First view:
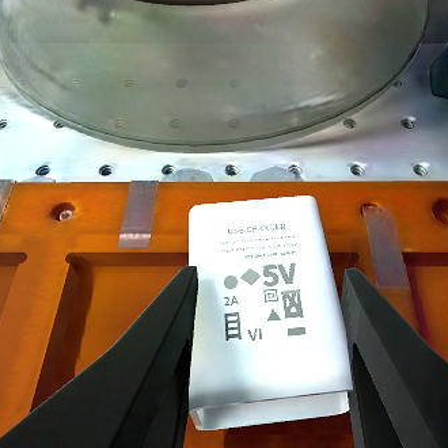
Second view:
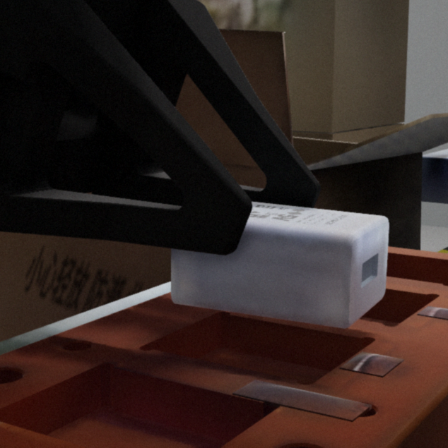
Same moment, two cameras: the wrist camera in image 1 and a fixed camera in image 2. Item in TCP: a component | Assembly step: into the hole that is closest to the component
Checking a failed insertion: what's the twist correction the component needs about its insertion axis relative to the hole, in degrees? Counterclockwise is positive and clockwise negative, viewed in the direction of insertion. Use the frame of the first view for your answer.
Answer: -6°
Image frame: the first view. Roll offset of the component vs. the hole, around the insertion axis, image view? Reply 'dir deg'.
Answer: ccw 6
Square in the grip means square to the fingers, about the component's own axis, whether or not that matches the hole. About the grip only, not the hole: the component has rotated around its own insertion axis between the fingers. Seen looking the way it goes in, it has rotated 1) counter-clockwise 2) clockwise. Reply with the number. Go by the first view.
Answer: 1
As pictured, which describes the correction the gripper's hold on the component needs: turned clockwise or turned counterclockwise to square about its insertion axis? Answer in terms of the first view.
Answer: It needs to be turned clockwise.
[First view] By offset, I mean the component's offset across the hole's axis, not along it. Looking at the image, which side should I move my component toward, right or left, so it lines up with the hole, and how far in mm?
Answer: Right, 10.3 mm
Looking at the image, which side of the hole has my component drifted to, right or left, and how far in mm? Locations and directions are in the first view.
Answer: Left, 10.3 mm
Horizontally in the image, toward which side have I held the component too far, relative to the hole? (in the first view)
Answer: The left.
